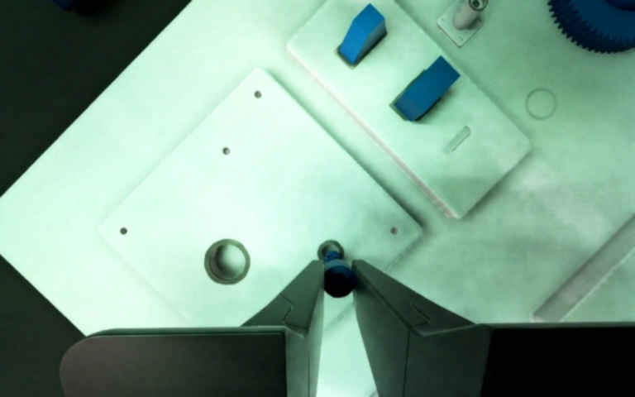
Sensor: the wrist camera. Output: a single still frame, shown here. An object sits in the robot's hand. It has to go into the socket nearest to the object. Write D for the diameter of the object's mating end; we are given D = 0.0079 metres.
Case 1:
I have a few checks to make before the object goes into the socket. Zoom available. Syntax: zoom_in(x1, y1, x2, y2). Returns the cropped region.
zoom_in(270, 240, 370, 340)
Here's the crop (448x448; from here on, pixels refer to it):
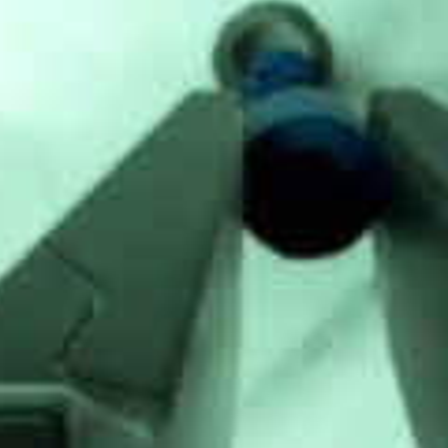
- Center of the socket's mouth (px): (272, 62)
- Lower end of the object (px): (283, 84)
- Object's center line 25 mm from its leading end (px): (306, 175)
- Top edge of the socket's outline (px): (272, 20)
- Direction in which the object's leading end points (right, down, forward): [-0.02, -0.09, 1.00]
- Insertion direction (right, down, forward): [0.00, -0.03, 1.00]
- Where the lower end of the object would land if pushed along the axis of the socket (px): (281, 78)
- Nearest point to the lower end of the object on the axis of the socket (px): (273, 68)

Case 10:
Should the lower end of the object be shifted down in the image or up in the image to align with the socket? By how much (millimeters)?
Up, 1.7 mm

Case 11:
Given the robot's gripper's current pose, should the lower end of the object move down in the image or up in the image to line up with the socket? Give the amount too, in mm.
Up, 1.7 mm

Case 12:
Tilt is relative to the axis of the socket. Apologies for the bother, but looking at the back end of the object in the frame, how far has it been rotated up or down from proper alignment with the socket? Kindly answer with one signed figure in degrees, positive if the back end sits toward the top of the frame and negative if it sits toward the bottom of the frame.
-4°
